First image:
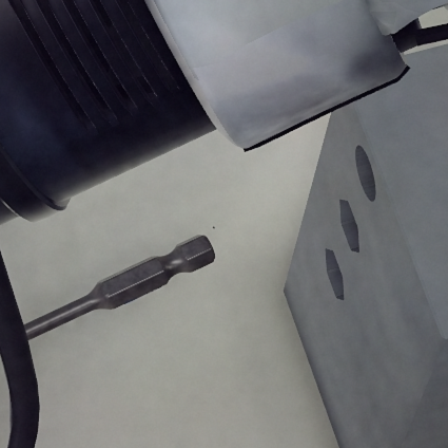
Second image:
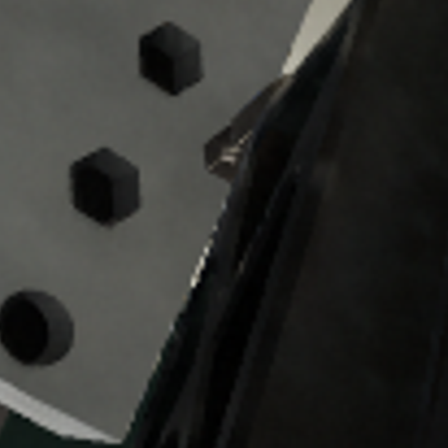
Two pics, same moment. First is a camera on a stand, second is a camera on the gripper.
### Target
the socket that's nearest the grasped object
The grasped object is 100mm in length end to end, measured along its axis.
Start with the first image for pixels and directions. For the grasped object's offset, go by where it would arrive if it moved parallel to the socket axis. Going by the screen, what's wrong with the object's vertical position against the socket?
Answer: It's high
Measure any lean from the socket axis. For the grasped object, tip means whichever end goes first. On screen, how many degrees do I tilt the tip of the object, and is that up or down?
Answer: 10°, down
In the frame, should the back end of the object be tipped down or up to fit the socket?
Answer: up
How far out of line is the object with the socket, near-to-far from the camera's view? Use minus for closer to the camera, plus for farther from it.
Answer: +4 mm
